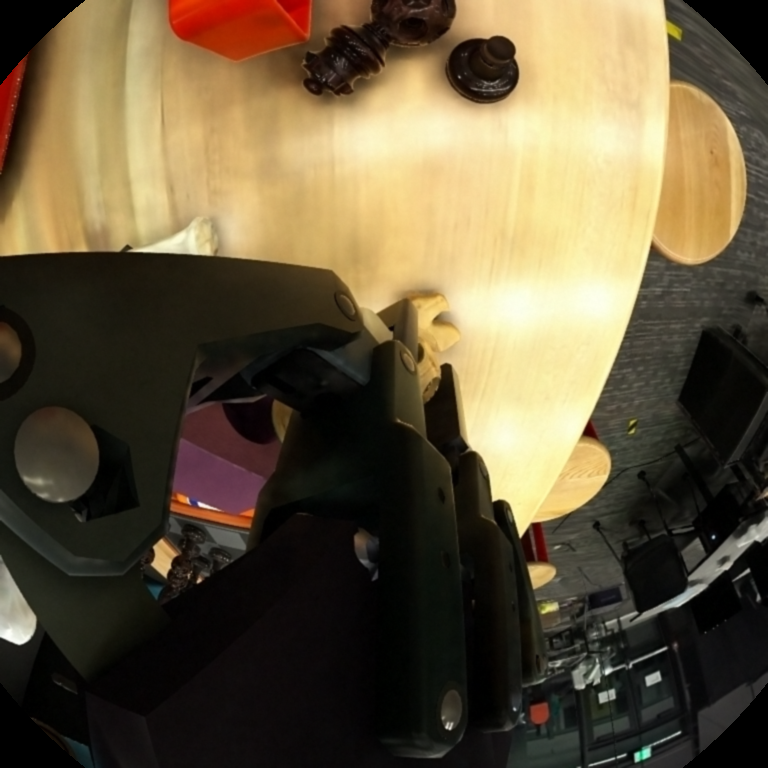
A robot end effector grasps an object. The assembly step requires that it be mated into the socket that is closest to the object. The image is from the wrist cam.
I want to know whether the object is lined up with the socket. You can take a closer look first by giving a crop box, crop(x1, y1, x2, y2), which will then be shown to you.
crop(200, 230, 580, 610)
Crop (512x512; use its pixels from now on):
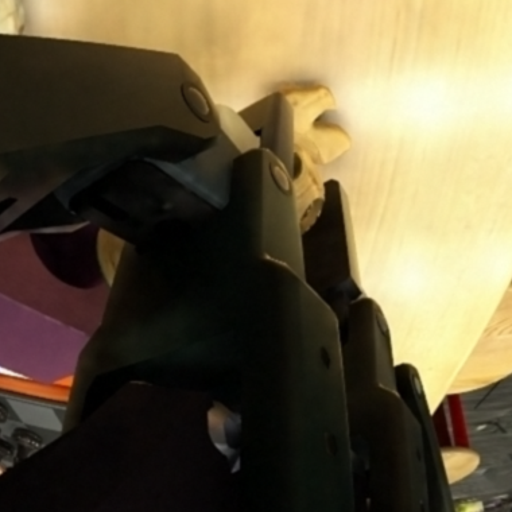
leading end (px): [134, 268]
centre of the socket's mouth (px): [75, 237]
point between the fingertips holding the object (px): [278, 161]
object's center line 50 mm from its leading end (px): [291, 180]
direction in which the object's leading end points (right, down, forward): [-0.83, 0.47, 0.31]
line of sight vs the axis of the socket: 47.2°
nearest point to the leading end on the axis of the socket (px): [112, 211]
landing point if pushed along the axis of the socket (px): [94, 291]

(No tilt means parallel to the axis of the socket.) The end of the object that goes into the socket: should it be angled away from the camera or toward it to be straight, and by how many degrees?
Away from the camera, 4.3°

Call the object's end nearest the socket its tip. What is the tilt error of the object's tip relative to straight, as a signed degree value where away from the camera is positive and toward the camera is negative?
-4.3°
